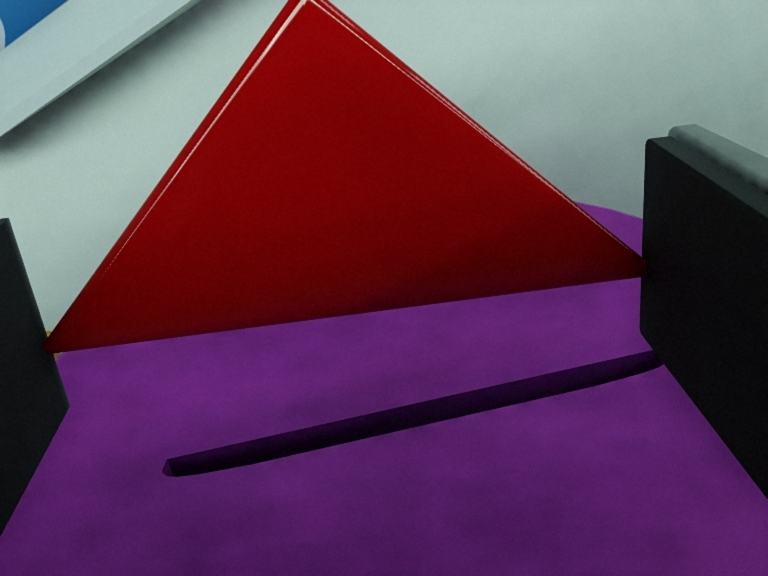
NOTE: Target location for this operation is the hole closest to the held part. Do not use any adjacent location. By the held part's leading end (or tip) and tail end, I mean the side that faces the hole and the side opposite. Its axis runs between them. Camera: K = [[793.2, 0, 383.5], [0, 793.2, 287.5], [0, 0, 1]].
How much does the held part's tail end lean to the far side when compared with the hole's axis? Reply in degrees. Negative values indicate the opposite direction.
+8.5
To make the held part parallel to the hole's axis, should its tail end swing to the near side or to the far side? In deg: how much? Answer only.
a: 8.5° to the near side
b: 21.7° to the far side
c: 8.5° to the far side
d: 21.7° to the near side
a
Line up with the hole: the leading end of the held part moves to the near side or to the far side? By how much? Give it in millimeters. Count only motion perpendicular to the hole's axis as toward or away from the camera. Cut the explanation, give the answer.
7.1 mm to the far side
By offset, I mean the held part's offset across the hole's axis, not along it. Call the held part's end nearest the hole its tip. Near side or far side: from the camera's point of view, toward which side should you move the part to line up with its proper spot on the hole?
Far side
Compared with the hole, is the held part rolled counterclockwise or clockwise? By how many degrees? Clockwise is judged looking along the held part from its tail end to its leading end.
6.7° clockwise
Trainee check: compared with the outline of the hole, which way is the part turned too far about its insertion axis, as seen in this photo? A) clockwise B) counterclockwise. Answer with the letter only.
A
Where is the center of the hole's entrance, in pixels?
[423, 413]
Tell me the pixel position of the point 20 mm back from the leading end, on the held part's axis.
[330, 172]
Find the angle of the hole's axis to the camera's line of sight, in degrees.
44.5
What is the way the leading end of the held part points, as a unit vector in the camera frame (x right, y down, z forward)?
[0.10, 0.88, 0.47]
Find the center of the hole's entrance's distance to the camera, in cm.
13.0 cm
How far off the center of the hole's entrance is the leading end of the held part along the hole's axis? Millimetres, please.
27.7 mm
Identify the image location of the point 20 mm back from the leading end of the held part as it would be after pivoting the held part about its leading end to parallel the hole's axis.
[330, 182]
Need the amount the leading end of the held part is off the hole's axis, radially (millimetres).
11.3
